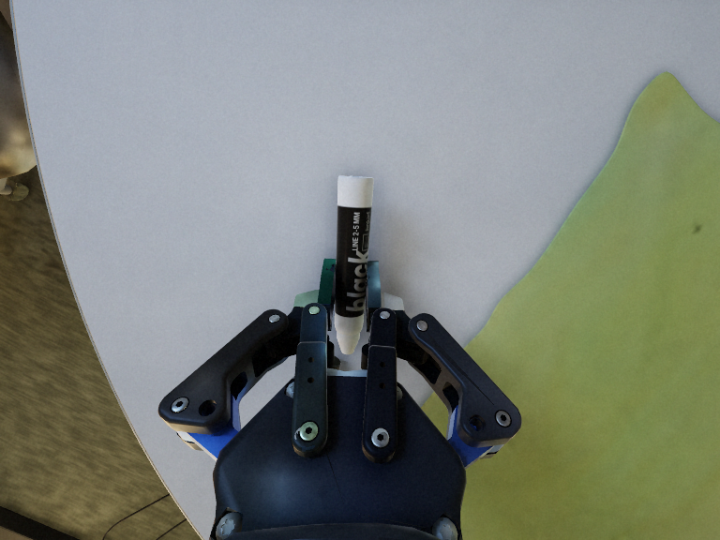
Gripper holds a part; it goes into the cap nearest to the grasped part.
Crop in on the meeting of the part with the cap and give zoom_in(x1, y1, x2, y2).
zoom_in(280, 300, 420, 440)
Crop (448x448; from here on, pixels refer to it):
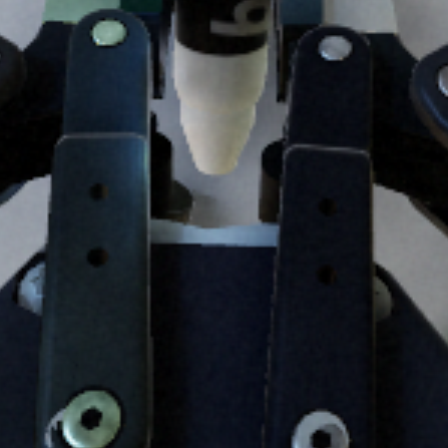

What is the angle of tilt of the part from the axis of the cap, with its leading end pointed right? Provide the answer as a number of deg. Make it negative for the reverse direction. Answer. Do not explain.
13

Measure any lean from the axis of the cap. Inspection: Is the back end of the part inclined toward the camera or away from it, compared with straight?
The back end is inclined 8° toward the camera.

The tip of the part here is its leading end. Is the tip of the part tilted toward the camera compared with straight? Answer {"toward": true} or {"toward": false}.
{"toward": false}

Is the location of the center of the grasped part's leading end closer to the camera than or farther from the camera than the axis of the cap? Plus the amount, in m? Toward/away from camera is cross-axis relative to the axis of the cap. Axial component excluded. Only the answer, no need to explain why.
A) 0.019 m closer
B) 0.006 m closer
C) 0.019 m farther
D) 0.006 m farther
B

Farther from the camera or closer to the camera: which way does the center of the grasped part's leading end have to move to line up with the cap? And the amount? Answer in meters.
farther, 0.006 m

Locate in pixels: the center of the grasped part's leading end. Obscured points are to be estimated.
(215, 164)

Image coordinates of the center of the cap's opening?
(157, 191)

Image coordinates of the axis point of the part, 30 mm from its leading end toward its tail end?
(221, 27)

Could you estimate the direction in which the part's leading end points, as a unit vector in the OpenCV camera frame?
[-0.05, 0.95, 0.31]

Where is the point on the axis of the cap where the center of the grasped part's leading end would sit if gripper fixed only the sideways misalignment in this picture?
(174, 138)

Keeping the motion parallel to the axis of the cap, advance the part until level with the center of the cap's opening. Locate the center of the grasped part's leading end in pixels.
(197, 218)

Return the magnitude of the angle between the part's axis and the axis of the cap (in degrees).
16 degrees

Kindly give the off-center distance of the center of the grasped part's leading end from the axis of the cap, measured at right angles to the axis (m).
0.011 m
